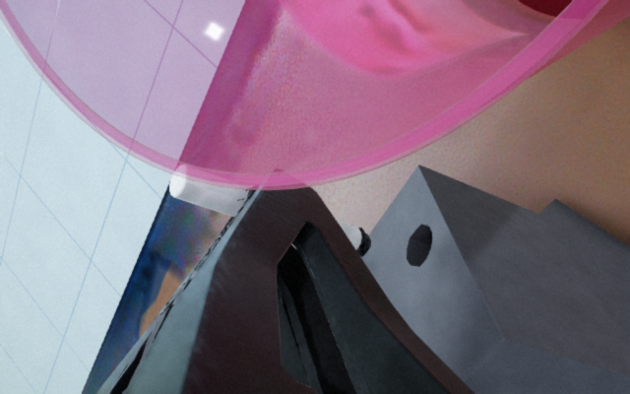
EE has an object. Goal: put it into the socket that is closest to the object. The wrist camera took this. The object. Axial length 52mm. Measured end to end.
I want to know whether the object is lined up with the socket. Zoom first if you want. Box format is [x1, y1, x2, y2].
[290, 190, 450, 350]
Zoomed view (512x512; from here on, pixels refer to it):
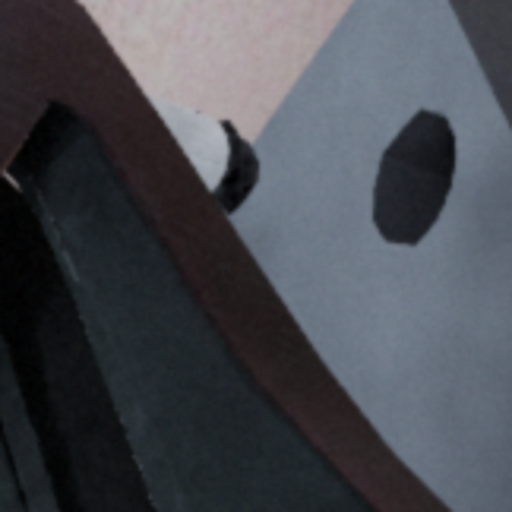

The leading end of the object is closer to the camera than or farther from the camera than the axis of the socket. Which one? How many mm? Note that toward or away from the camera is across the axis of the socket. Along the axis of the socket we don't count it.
closer, 3.2 mm

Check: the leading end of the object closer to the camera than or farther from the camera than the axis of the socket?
closer

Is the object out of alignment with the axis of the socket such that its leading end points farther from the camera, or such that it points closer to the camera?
farther

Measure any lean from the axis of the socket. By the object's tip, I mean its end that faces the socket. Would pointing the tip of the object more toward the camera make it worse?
No

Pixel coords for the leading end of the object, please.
(247,177)

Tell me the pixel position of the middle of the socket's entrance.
(415,177)

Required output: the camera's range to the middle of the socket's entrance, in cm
15.7 cm

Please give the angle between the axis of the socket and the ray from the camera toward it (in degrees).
58°

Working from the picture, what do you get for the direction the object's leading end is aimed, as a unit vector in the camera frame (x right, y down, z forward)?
[0.74, 0.28, 0.61]

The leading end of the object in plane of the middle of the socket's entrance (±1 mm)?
no

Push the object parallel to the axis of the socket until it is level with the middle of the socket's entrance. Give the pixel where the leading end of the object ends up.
(419,235)

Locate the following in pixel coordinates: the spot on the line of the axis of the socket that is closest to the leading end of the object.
(246,117)

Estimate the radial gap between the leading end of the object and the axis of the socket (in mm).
5.3 mm
